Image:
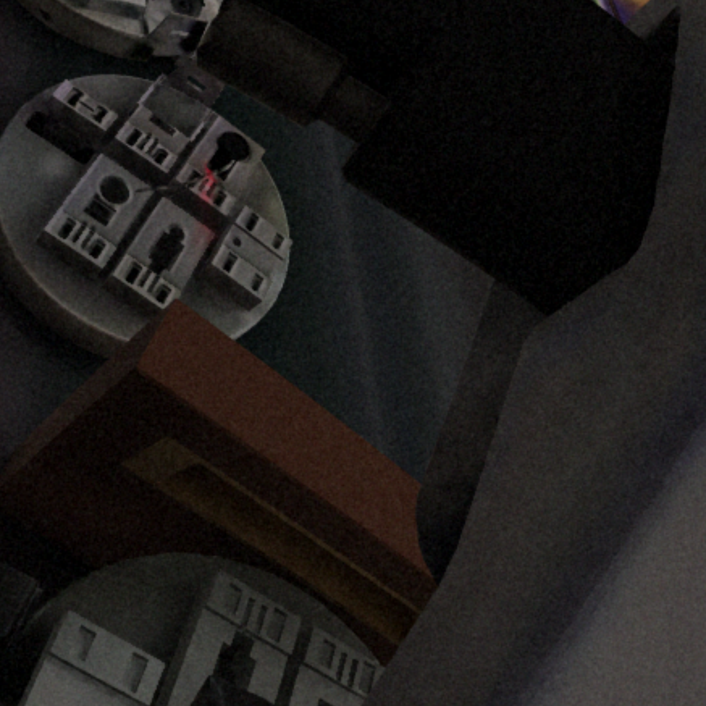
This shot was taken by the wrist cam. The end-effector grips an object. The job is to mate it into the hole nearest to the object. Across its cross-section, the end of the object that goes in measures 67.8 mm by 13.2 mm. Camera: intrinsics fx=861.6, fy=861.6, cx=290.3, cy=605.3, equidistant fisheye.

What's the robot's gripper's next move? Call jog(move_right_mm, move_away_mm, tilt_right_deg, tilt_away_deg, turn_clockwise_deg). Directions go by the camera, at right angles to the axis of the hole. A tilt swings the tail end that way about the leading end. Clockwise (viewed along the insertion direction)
jog(2.1, -14.8, -4, 14, 7)
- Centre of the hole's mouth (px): (309, 561)
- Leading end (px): (284, 598)
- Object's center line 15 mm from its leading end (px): (268, 651)
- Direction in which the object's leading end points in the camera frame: [0.24, -0.79, 0.57]
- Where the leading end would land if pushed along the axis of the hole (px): (291, 582)
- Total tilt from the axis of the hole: 14.1 deg
